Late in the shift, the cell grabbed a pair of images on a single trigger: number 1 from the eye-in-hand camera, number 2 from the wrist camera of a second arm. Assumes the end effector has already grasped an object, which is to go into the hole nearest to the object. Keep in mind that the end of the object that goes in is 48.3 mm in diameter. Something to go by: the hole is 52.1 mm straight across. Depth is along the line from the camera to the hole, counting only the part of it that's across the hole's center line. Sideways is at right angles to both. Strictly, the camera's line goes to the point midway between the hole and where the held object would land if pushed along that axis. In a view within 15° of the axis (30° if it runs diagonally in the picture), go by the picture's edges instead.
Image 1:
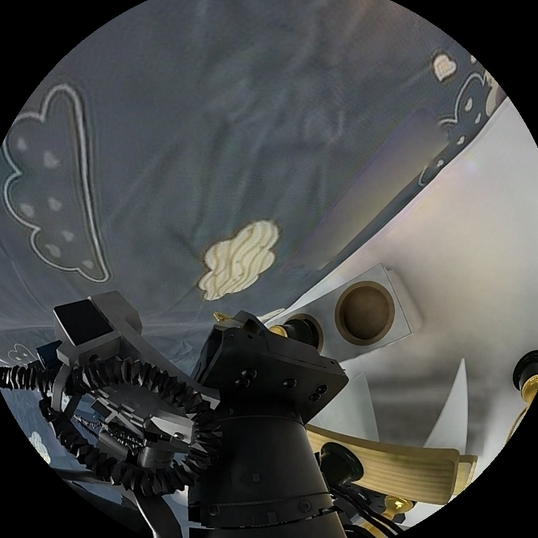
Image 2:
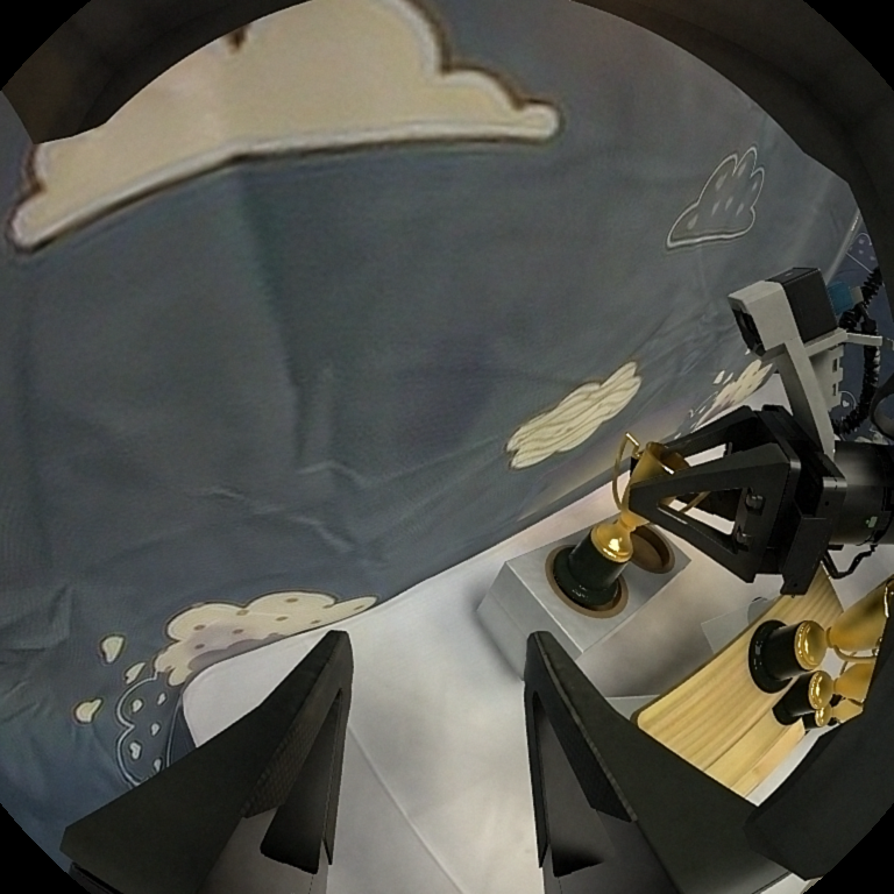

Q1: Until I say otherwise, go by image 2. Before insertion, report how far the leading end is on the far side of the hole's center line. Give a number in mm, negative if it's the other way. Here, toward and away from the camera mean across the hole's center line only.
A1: -3.0
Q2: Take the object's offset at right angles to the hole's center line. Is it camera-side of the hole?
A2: Yes.
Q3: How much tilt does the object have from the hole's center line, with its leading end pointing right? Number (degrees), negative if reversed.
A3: -2
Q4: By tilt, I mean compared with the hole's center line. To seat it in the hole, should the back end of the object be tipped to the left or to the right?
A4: left
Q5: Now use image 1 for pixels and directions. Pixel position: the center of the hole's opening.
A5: x=299, y=340
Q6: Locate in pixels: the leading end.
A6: x=294, y=339
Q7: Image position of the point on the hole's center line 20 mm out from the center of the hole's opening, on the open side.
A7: x=287, y=339
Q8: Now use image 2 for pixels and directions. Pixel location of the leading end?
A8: x=585, y=575
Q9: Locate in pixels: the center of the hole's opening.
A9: x=588, y=579
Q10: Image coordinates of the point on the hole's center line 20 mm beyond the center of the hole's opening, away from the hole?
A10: x=603, y=559
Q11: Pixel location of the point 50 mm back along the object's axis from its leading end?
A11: x=627, y=521
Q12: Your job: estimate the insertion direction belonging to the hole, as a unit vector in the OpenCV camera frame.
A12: [-0.26, 0.82, 0.52]
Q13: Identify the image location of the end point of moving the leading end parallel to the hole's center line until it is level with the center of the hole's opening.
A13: x=583, y=578
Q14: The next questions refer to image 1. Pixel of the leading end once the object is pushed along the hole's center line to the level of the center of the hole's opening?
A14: x=296, y=339
